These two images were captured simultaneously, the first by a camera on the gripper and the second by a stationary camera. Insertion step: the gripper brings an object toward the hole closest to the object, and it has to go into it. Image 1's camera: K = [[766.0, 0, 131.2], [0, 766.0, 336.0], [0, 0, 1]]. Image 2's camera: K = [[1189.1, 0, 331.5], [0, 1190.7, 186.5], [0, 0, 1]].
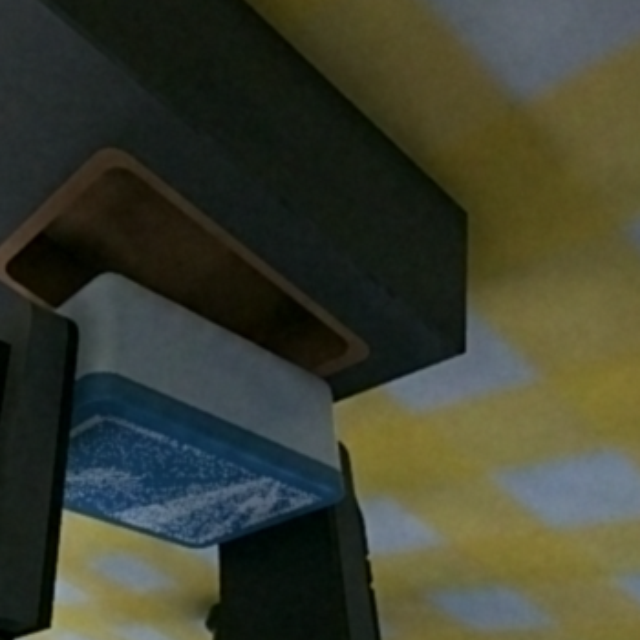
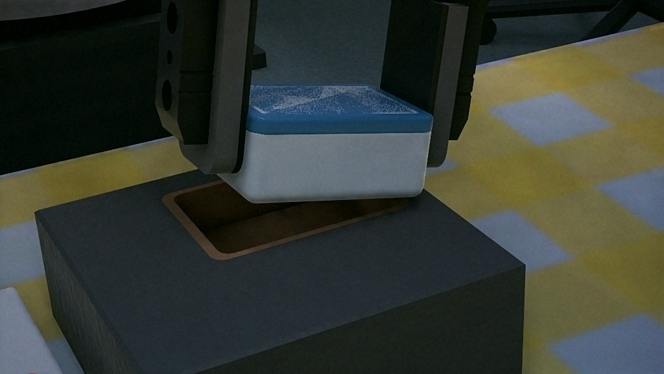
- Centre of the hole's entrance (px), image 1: [171, 308]
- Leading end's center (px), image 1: [160, 369]
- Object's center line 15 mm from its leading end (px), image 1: [158, 462]
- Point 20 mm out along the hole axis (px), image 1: [135, 422]
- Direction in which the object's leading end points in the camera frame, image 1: [0.04, -0.83, 0.56]
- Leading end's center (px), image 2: [309, 181]
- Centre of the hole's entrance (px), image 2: [283, 200]
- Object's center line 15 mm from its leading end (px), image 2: [316, 116]
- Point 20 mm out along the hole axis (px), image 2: [278, 120]
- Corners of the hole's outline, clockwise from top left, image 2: [170, 196], [336, 153], [401, 204], [222, 256]
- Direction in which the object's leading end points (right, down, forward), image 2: [-0.11, 0.95, 0.29]
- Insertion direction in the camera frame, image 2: [0.04, 0.89, 0.46]
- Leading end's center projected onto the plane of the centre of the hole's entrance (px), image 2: [311, 205]
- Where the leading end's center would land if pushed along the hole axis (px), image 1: [169, 337]
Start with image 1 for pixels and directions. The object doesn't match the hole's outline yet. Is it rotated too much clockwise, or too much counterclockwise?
It's rotated too much clockwise.
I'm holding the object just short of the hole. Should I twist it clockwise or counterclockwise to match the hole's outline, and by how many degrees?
Counterclockwise, 2 degrees.
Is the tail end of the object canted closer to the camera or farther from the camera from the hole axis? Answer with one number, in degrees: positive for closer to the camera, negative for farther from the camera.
-1
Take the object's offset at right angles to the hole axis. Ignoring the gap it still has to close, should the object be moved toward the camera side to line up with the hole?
Yes
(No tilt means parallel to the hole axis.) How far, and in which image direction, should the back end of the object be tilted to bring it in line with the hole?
14° to the left
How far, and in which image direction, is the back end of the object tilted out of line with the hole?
14° to the right
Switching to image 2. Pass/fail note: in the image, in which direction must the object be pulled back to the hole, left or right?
Left
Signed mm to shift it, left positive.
6.1 mm
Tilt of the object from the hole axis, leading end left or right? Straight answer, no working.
Left
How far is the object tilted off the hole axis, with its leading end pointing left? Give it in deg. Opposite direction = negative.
9
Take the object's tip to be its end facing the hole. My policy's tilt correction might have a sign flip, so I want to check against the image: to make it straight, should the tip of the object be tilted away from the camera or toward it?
The tip should be tilted away from the camera.
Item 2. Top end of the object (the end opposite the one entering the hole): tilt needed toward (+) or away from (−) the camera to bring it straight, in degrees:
10°
